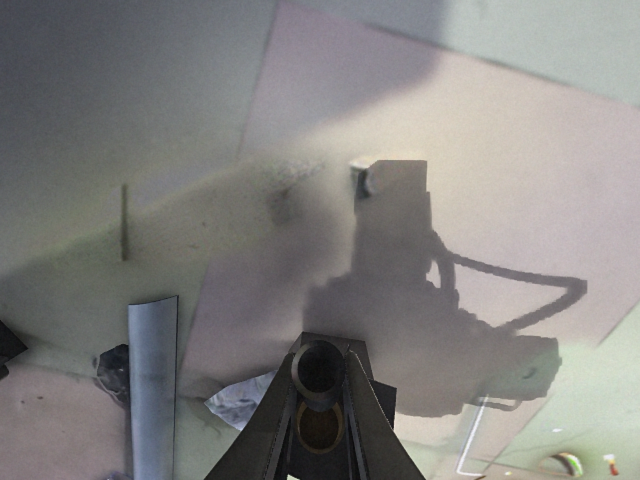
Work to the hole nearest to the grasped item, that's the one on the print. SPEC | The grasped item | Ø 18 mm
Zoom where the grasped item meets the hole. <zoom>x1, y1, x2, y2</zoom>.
<zoom>230, 300, 410, 480</zoom>
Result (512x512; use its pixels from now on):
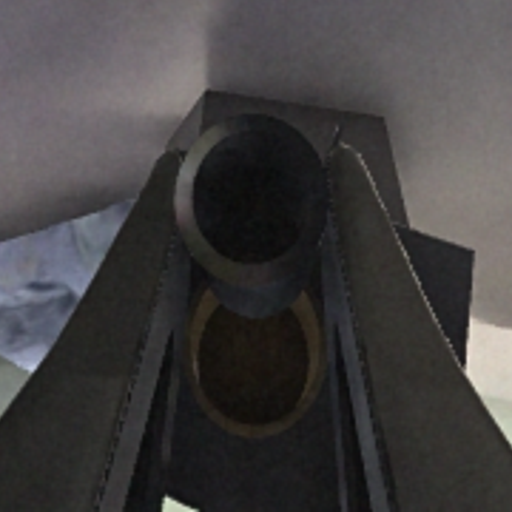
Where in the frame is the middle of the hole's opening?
(255, 338)
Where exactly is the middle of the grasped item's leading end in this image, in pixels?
(257, 247)
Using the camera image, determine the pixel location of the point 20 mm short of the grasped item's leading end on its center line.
(254, 220)
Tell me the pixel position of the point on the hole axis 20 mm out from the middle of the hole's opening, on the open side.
(257, 315)
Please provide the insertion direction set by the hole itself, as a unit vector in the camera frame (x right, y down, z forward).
[-0.02, 0.69, 0.72]
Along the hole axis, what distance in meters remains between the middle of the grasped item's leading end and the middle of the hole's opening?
Can't tell exactly when looking along the axis: roughly 0.0000 to 0.0090 m. A look from the side would settle it.
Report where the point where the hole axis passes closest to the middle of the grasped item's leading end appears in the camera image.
(255, 337)
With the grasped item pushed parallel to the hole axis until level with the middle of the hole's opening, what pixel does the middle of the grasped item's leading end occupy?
(256, 249)
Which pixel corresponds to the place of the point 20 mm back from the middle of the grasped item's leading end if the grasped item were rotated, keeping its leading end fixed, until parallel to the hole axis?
(259, 211)
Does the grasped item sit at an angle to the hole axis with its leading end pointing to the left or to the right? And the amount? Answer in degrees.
2° right
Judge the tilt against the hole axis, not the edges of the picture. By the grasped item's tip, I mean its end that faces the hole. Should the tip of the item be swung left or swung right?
It should be swung left.
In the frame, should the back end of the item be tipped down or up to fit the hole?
up
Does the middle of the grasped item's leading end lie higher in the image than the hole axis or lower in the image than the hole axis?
higher
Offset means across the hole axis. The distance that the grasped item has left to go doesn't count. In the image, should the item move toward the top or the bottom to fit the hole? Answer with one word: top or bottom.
bottom
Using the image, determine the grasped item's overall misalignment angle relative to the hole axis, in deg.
4
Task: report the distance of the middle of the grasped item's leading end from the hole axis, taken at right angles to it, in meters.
0.0113
